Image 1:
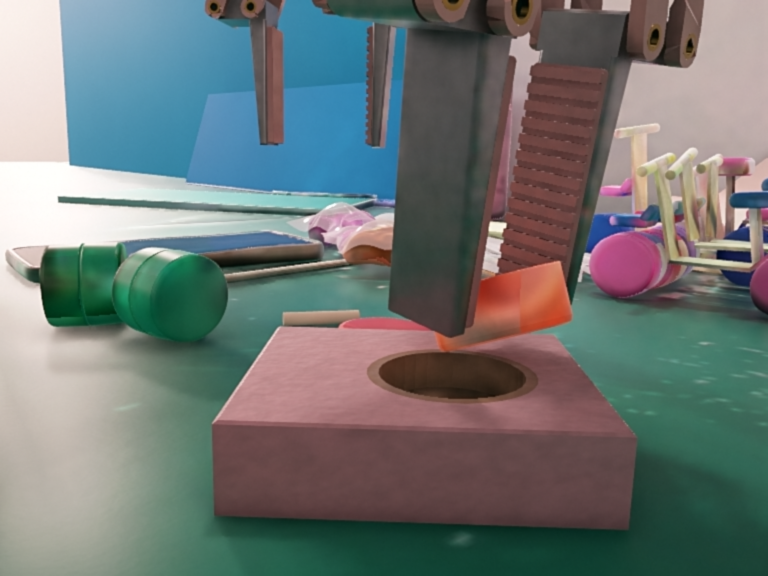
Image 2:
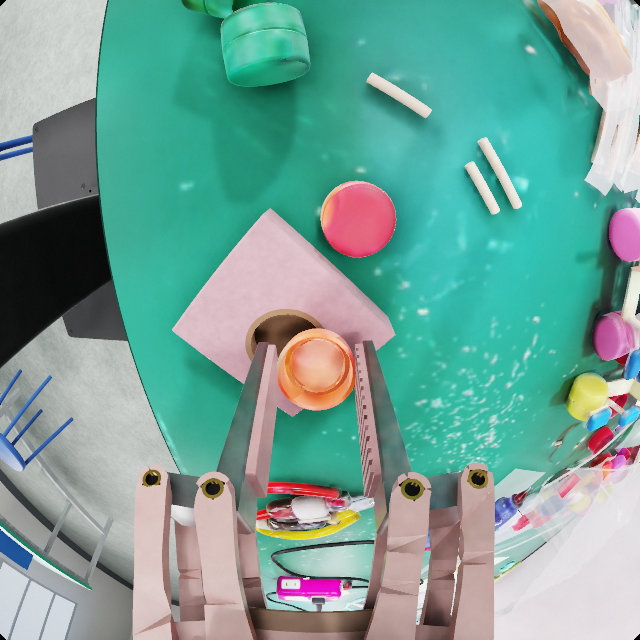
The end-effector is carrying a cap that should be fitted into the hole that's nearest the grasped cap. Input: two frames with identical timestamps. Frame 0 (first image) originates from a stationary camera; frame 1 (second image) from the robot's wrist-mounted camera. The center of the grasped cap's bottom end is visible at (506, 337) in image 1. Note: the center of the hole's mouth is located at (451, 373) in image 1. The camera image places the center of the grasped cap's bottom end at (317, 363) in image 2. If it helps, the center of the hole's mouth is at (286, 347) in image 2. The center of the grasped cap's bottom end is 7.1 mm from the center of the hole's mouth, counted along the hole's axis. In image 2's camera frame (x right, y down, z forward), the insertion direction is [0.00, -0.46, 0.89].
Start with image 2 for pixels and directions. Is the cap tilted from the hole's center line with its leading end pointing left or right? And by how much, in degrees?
right, 2 degrees

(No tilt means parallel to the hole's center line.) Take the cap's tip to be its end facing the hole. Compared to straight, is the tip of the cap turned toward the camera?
No

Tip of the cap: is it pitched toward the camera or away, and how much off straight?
Away, 22°

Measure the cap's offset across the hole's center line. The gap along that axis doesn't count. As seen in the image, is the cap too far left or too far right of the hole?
Too far right

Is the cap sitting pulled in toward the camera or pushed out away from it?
Pushed out away from the camera, 2.9 mm.
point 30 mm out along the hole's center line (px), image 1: (456, 243)
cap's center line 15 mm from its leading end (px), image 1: (490, 276)
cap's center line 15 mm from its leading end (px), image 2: (317, 372)
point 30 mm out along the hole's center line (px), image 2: (280, 389)
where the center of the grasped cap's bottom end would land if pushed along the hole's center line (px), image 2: (317, 355)
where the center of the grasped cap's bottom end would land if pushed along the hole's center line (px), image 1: (504, 366)
